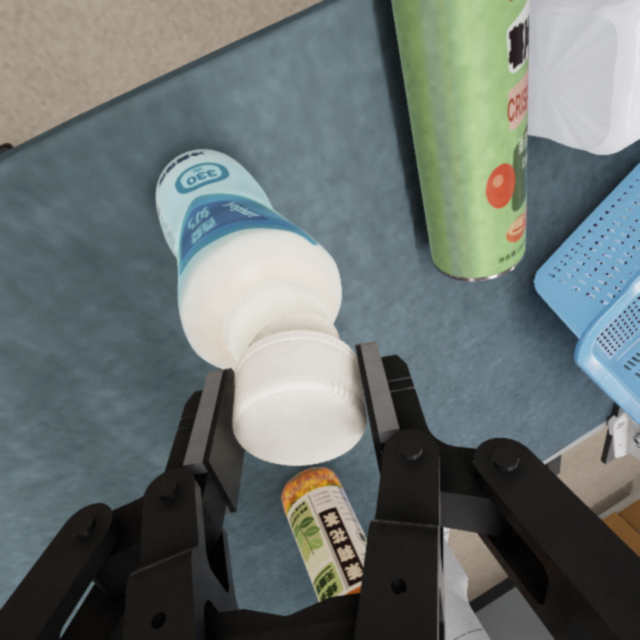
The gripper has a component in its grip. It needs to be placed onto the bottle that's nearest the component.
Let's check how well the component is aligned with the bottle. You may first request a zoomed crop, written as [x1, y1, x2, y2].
[150, 290, 380, 520]
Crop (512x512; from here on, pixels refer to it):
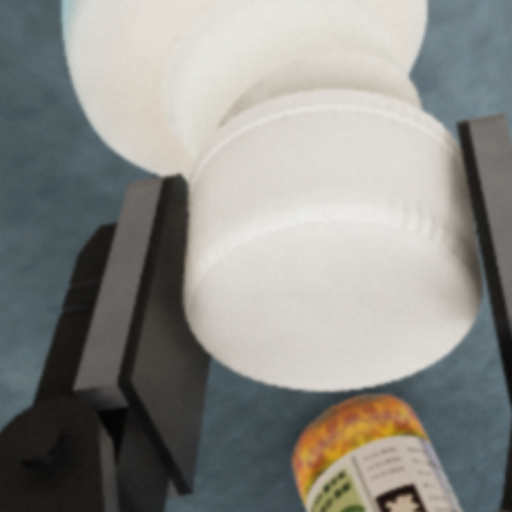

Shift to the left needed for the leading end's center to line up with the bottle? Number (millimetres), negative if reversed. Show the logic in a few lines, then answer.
Leading end at (330, 190), bottle at (318, 147)
Gap along the axis ≈ 9.9 mm
Pushed straight on, it lands at (308, 149)
Its miss has a component of 10.3 px to the left
Scale that way ≈ 6.62 px/mm
Offset = 10.3 / 6.62 = 1.6 mm
Answer: -1.6

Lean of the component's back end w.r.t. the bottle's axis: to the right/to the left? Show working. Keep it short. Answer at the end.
Leading end at (330, 190)
20 mm back along its center line: (334, 308)
If it were straight, that would be at (383, 289)
The difference has a component of 51.7 px to the left
At about 7.84 px/mm, that's 51.7 / 7.84 = 6.6 mm
Its back end leans asin(6.6 / 20) = 19° that way, so its leading end points to the right
Answer: Left

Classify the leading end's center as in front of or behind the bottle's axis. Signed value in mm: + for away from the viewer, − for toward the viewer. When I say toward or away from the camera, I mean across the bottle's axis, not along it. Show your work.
Leading end at (330, 190), bottle at (318, 147)
Gap along the axis ≈ 9.9 mm
Pushed straight on, it lands at (308, 149)
Its miss has a component of 3.7 px toward the viewer
Scale that way ≈ 4.8 px/mm
Offset = 3.7 / 4.8 = 0.8 mm
Answer: -0.8

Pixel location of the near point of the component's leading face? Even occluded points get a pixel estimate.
(278, 95)

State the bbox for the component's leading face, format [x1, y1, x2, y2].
[189, 88, 469, 275]

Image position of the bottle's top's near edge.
(276, 67)

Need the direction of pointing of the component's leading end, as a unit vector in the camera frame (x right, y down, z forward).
[-0.07, -0.66, 0.75]

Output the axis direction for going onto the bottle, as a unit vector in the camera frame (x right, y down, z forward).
[-0.38, -0.54, 0.75]

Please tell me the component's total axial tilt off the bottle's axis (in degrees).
19
